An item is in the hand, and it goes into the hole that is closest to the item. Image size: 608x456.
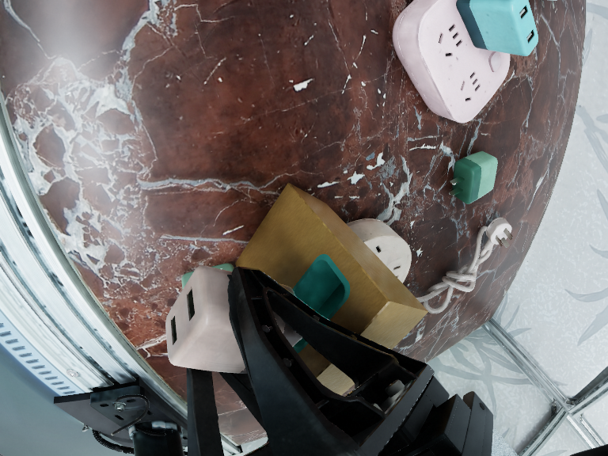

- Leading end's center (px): (300, 334)
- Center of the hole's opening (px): (308, 304)
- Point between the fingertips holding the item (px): (219, 307)
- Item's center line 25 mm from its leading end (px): (259, 329)
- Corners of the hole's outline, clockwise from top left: (321, 254), (349, 292), (295, 353), (276, 312)
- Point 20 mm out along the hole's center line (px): (276, 296)
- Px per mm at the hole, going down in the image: 2.0
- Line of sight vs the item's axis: 46.9°
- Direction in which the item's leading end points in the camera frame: [0.72, 0.32, 0.62]
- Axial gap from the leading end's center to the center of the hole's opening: 0 mm
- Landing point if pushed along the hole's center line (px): (301, 334)
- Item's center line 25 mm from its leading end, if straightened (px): (258, 328)

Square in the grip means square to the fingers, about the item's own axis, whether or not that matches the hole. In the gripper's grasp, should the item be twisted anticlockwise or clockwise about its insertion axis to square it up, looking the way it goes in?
Anticlockwise

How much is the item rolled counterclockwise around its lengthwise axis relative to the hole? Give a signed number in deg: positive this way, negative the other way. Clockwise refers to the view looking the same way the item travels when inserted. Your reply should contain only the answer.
-6.7

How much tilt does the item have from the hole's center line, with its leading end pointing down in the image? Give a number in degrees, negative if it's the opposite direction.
-1.2

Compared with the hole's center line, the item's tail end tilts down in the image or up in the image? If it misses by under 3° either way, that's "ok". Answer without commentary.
ok
